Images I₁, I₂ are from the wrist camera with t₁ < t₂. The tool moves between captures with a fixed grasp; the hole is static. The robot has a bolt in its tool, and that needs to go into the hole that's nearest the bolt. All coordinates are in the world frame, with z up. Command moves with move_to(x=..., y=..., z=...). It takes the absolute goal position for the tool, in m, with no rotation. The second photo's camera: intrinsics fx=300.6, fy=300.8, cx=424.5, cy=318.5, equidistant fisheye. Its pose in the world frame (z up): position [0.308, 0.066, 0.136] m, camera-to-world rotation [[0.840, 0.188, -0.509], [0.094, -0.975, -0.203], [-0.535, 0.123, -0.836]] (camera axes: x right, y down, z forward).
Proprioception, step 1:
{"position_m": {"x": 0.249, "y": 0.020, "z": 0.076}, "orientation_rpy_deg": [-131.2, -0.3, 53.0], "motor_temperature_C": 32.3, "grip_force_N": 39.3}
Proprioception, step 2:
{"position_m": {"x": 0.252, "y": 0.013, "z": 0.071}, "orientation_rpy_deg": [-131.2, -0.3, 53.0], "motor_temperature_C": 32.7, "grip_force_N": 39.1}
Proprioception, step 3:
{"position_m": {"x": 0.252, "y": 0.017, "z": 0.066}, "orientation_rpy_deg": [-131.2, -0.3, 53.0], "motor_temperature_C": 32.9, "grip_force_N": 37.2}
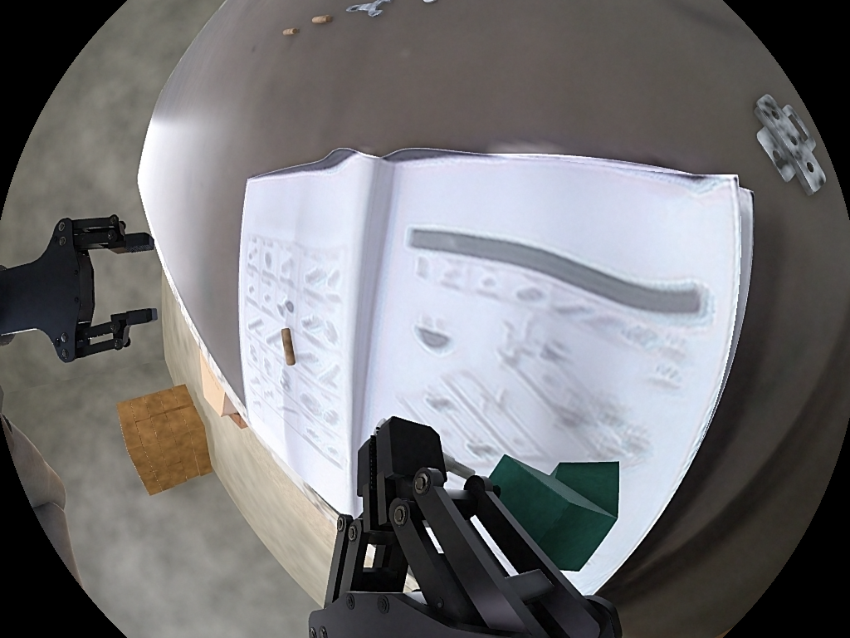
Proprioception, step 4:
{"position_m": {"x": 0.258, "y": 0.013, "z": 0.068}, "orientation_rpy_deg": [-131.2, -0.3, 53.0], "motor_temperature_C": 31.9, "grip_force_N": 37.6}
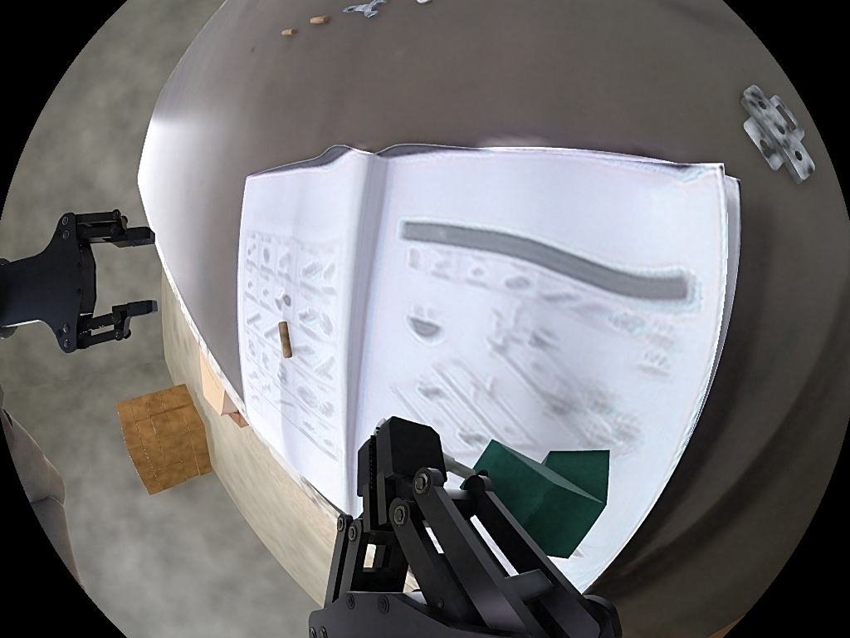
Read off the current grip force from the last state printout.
37.6 N
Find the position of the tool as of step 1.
{"x": 0.249, "y": 0.020, "z": 0.076}
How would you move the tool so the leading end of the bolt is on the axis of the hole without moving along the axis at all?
move_to(x=0.256, y=0.012, z=0.067)
